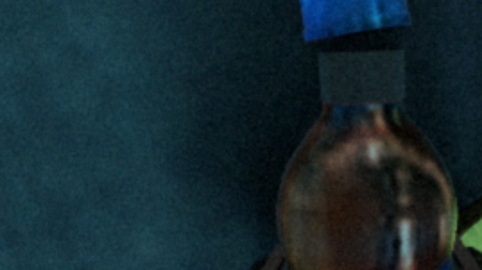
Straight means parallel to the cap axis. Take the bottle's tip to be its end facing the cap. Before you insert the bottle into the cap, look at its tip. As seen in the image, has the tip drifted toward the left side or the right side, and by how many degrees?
The right side, 7.4 degrees
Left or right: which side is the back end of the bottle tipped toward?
Left
